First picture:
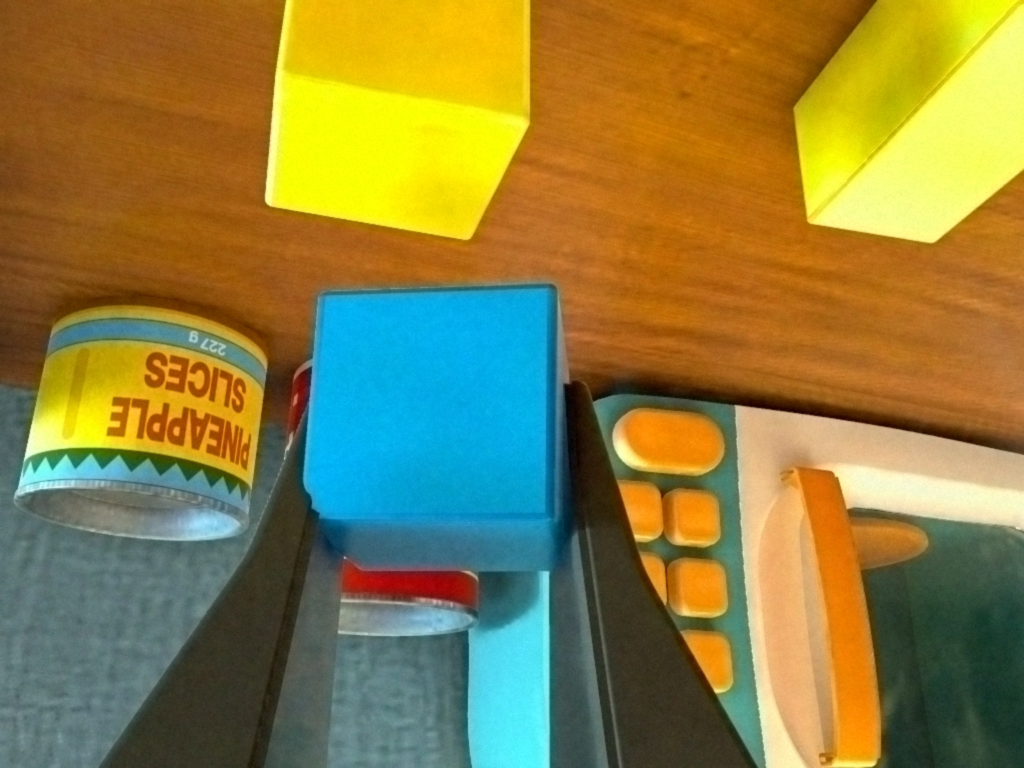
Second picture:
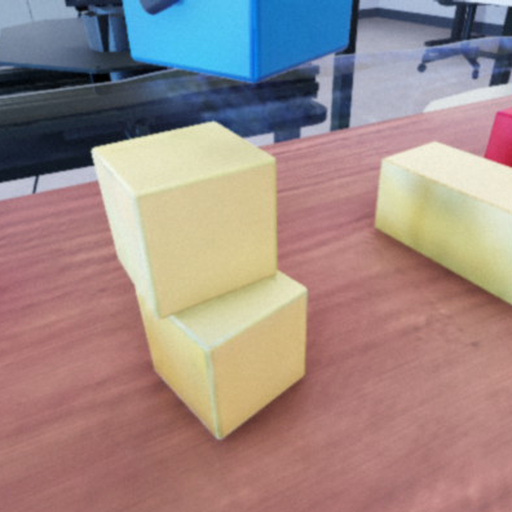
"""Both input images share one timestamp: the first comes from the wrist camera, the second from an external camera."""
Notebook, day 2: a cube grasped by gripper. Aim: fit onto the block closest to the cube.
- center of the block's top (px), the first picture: (387, 169)
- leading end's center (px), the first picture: (454, 333)
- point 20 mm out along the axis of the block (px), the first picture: (376, 303)
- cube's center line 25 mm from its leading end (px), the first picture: (445, 515)
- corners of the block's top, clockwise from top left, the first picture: (274, 72), (532, 123), (474, 244), (262, 209)
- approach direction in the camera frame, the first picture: [0.02, -0.92, 0.40]
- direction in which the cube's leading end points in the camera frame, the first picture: [0.02, -0.93, 0.37]
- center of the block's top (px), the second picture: (180, 151)
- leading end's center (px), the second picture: (242, 54)
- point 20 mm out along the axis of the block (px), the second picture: (166, 47)
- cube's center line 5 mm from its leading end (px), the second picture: (241, 24)
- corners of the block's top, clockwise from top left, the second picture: (88, 146), (214, 119), (280, 156), (131, 197)
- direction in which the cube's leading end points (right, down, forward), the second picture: [0.01, 0.81, 0.59]
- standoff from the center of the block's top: 18 mm
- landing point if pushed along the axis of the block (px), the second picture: (247, 151)
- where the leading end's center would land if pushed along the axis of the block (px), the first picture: (459, 216)

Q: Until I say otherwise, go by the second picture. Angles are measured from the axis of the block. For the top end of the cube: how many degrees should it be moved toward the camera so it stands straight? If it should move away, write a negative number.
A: -2°

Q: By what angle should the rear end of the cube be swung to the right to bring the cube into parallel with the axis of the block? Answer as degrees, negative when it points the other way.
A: -1

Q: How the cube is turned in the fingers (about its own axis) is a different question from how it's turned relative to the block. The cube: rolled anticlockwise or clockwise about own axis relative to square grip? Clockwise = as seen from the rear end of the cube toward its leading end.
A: anticlockwise

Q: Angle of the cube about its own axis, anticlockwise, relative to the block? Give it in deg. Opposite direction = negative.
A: 22

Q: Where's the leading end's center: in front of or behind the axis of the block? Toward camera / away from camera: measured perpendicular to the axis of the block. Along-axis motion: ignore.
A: in front

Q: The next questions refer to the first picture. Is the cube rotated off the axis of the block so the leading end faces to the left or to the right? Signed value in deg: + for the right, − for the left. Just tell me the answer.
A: 0

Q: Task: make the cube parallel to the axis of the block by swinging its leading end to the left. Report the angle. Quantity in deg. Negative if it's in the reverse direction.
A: 0
